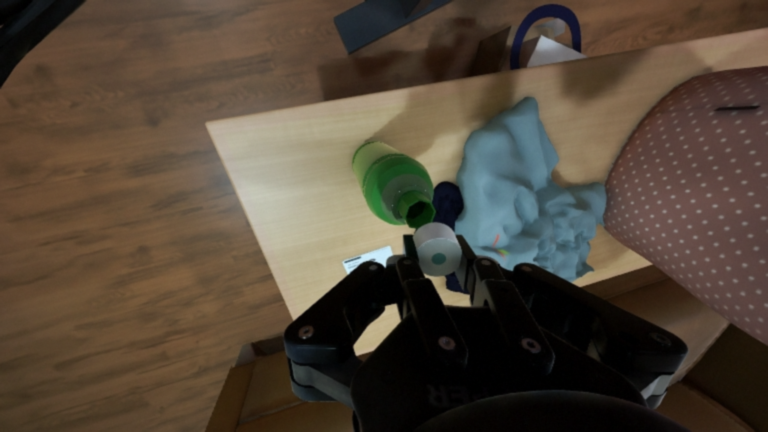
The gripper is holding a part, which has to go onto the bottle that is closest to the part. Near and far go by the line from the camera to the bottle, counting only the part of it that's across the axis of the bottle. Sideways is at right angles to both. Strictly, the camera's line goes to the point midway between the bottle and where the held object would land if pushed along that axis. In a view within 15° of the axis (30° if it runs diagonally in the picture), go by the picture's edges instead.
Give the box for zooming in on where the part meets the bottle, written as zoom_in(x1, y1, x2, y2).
zoom_in(370, 180, 470, 280)
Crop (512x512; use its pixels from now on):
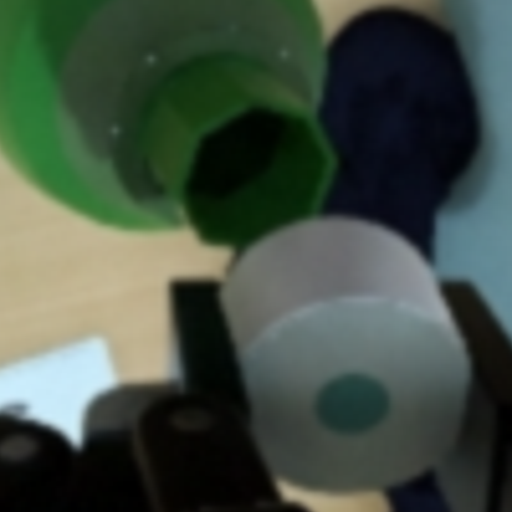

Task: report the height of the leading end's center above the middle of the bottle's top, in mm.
15.8 mm

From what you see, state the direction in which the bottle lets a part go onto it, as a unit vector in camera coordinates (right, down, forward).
[-0.21, -0.39, 0.90]

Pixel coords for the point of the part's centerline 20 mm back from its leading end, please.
(350, 401)

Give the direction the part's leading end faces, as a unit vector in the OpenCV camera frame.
[0.02, -0.46, 0.89]

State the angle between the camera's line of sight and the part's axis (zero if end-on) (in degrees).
35°

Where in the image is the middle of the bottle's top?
(256, 177)

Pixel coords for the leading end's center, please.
(324, 310)

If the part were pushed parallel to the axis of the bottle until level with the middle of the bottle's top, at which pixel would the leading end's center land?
(282, 259)

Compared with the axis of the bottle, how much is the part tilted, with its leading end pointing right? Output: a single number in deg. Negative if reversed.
13

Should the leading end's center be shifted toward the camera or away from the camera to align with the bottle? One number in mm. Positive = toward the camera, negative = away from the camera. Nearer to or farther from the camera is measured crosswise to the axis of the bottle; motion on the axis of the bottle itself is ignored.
13.7

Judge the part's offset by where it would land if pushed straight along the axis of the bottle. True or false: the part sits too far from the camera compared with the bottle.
True
